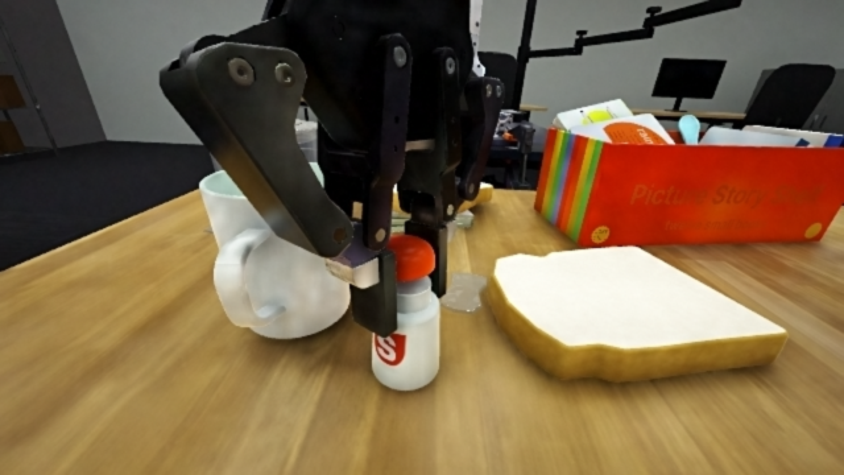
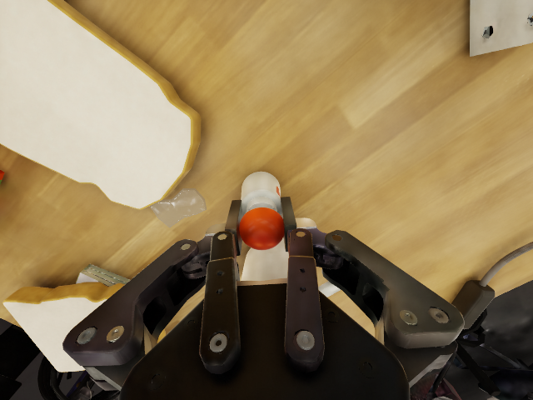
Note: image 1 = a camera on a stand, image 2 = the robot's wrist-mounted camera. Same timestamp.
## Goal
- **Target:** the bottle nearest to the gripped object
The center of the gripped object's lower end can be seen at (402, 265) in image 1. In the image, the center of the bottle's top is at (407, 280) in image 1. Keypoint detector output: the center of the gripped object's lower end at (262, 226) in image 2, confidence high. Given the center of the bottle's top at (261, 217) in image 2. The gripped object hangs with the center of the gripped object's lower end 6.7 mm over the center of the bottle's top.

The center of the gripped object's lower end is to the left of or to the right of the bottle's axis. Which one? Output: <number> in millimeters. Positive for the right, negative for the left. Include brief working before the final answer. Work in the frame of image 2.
Leading end at (262, 226), bottle at (261, 217)
Gap along the axis ≈ 6.7 mm
Pushed straight on, it lands at (262, 221)
Its miss has a component of 0.1 px to the right
Scale that way ≈ 1.45 px/mm
Offset = 0.1 / 1.45 = 0.1 mm
=> 0.1
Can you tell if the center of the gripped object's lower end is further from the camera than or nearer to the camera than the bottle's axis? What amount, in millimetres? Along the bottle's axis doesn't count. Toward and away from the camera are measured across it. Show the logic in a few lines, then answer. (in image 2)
Image 2: leading end at (262, 226), bottle at (261, 217)
Image 1: leading end at (402, 265), bottle at (407, 280)
Let g be the gap along the axis, d the offset away from image 2's camera, and s the offset to the right in image 2
s ≈ 0.1 mm
In image 2 it looks 6.2 mm out along the axis: 0.49 g + 0.87 d = 6.2
In image 1 it looks 6.9 mm out along the axis: 0.84 g + 0.37 d - 0.39 s = 6.9
Solving: g = 6.8 mm, d = 3.3 mm
=> further, 3.3 mm
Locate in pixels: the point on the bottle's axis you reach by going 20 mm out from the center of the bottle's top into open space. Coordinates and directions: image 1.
(407, 240)
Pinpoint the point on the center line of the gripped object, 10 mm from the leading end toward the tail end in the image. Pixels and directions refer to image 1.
(401, 244)
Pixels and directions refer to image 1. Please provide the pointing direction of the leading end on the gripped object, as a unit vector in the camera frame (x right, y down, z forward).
[-0.01, 0.92, 0.38]
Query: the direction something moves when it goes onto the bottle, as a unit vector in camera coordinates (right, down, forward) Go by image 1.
[-0.04, 0.90, 0.42]
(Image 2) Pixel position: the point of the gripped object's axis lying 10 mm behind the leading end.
(262, 235)
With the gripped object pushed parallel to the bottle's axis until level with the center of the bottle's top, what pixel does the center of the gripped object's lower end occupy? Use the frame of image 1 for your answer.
(401, 278)
